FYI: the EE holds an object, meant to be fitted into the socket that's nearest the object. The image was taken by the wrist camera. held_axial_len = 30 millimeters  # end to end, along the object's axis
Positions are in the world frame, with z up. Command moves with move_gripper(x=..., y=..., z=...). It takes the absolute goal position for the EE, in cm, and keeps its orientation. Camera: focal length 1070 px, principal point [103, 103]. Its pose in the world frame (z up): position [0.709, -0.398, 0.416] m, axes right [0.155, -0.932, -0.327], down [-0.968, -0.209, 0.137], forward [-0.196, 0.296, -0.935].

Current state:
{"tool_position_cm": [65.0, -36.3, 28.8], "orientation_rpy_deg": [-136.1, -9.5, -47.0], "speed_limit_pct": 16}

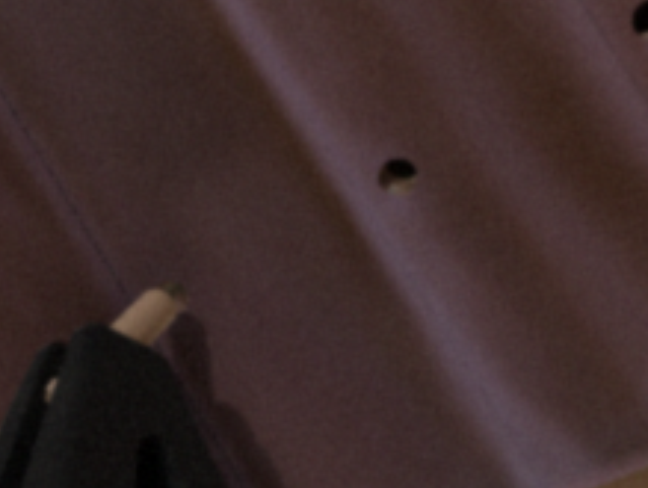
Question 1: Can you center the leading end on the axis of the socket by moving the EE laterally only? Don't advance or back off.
move_gripper(x=64.8, y=-36.3, z=28.8)

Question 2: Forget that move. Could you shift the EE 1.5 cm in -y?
move_gripper(x=65.0, y=-37.8, z=28.8)
